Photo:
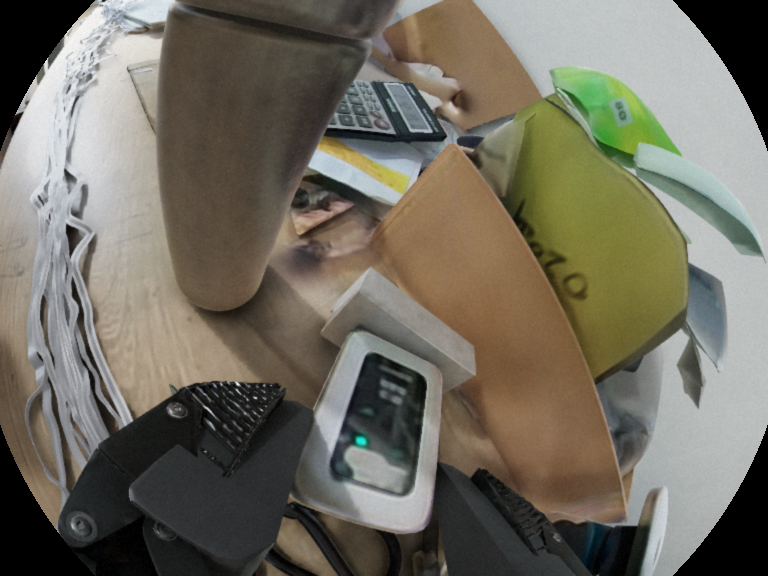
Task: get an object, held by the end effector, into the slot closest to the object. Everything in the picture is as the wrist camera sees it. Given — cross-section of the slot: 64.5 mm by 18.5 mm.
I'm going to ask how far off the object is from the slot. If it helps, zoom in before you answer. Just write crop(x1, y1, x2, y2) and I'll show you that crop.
crop(170, 196, 550, 576)
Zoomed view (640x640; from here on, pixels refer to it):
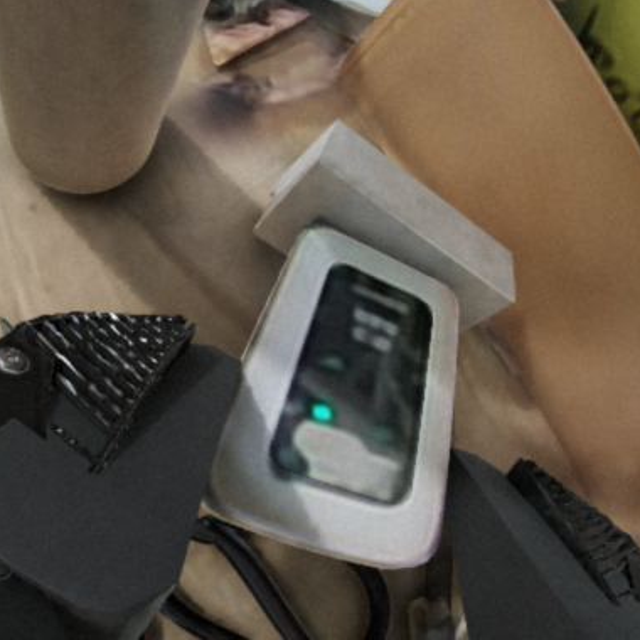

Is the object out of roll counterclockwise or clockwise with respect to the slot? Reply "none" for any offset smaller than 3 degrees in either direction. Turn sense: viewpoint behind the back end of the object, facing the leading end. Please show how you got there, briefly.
Across its leading end, its midline runs from [314, 233] to [439, 293]
Matched to the slot, that would run from [321, 224] to [431, 300]
So it's rolled about 11° counterclockwise
Answer: counterclockwise

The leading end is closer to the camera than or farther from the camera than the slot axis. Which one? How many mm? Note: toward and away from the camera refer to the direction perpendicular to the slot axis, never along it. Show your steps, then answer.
Leading end at [379, 264], slot at [376, 275]
Gap along the axis ≈ 0.5 mm
Pushed straight in, it lands at [379, 263]
Its miss has a component of 12.1 px closer to the camera
Scale that way ≈ 1.9 px/mm
Offset = 12.1 / 1.9 = 6.4 mm
Answer: 6.4 mm closer

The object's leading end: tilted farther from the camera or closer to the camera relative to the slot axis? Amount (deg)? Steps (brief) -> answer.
Leading end at [379, 264]
50 mm back along its center line: [349, 387]
If it were straight, that would be at [350, 388]
The difference has a component of 0.4 px closer to the camera
At about 1.64 px/mm, that's 0.4 / 1.64 = 0.2 mm
Its back end leans asin(0.2 / 50) = 0° that way
Answer: 0 degrees

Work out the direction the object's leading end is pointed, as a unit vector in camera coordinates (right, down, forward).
[0.19, -0.53, 0.83]

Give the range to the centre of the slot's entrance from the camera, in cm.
17.2 cm
